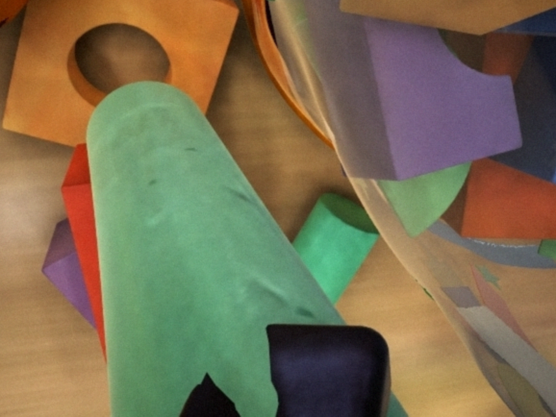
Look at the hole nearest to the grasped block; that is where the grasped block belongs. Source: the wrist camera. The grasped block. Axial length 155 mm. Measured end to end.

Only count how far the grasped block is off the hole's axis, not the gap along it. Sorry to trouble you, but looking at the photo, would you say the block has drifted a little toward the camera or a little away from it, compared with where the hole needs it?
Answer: away

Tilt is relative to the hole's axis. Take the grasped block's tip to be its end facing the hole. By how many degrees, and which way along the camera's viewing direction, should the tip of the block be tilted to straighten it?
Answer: 4° toward the camera

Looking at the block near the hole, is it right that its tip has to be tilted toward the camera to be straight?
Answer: Yes

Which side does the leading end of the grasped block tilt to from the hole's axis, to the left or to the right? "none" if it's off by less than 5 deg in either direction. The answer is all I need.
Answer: left
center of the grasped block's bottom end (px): x=148, y=137
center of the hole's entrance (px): x=120, y=71
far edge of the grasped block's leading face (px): x=141, y=190
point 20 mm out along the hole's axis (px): x=117, y=87
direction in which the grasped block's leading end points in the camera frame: [-0.35, -0.42, 0.84]
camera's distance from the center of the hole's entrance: 23.8 cm
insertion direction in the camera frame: [-0.21, -0.47, 0.86]
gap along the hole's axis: 5.6 cm
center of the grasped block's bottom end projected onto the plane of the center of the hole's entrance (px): x=150, y=82
